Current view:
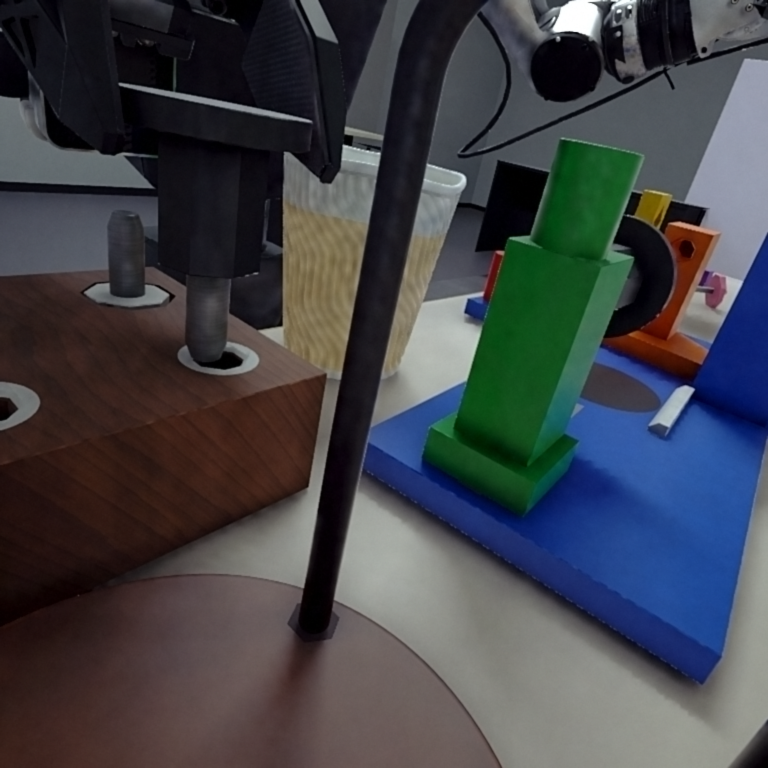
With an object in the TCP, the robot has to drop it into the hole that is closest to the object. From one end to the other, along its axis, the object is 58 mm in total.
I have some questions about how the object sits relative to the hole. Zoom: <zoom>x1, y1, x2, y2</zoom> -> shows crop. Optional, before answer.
<zoom>70, 170, 290, 390</zoom>
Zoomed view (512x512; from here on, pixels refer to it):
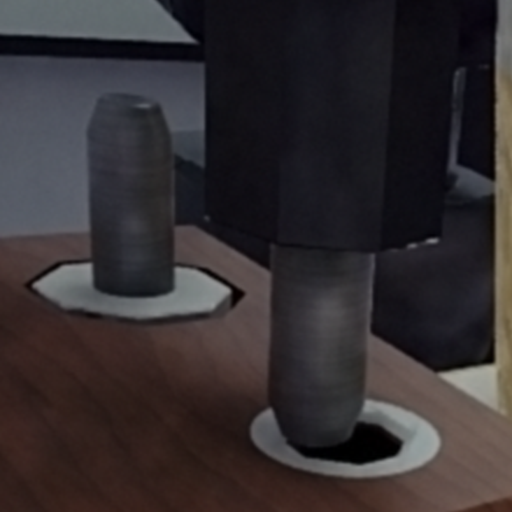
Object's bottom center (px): (315, 433)
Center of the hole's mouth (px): (346, 434)
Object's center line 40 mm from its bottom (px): (331, 52)
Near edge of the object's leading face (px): (314, 449)
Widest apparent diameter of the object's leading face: 79 px
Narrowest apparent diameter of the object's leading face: 32 px
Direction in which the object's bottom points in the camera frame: [-0.18, 0.88, 0.43]
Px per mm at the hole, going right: 9.5
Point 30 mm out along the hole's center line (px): (364, 164)
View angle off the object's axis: 65 degrees
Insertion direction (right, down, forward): [-0.19, 0.88, 0.44]

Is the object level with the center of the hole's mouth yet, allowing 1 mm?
Yes
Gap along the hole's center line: 0.5 mm
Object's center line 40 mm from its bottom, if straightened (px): (335, 53)
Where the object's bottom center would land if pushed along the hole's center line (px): (315, 437)

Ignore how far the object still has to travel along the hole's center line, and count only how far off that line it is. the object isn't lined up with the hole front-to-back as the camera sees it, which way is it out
forward, toward the camera

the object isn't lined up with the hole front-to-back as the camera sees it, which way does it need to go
back, away from the camera

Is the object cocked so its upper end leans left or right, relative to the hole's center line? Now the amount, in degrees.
0 degrees
